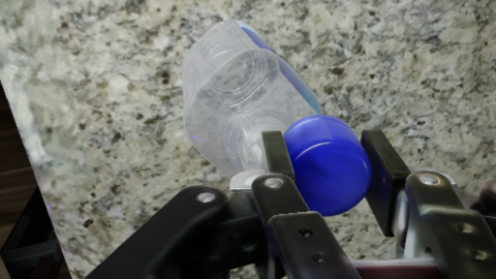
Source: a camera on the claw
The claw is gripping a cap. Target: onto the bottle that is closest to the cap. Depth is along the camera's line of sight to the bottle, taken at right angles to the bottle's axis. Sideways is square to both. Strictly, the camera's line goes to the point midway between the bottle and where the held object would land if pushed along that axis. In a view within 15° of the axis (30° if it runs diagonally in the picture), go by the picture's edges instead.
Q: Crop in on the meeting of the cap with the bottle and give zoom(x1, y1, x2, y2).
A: zoom(200, 0, 450, 250)
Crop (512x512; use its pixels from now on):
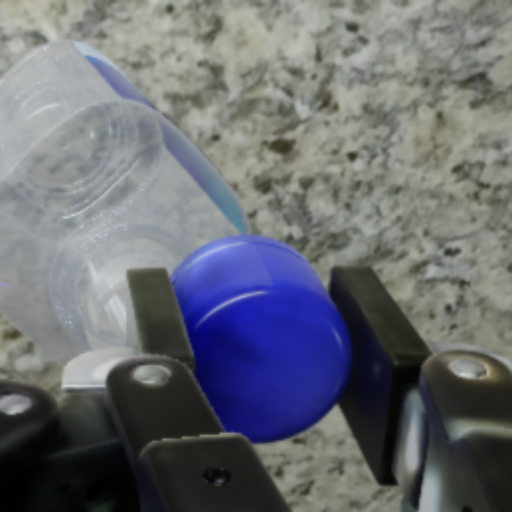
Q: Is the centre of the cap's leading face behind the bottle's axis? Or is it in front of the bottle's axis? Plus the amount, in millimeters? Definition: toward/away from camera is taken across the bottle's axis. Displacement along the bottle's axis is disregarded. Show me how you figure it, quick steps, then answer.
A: Leading end at (240, 312), bottle at (150, 329)
Gap along the axis ≈ 14.5 mm
Pushed straight on, it lands at (220, 284)
Its miss has a component of 4.0 px toward the viewer
Scale that way ≈ 4.55 px/mm
Offset = 4.0 / 4.55 = 0.9 mm
So: in front, 0.9 mm
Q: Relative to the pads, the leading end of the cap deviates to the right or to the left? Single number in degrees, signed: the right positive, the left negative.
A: 0
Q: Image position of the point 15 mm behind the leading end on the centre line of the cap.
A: (255, 349)
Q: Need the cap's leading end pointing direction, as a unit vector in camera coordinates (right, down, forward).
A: [-0.04, -0.39, 0.92]
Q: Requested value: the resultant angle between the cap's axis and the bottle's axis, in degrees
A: 6 deg
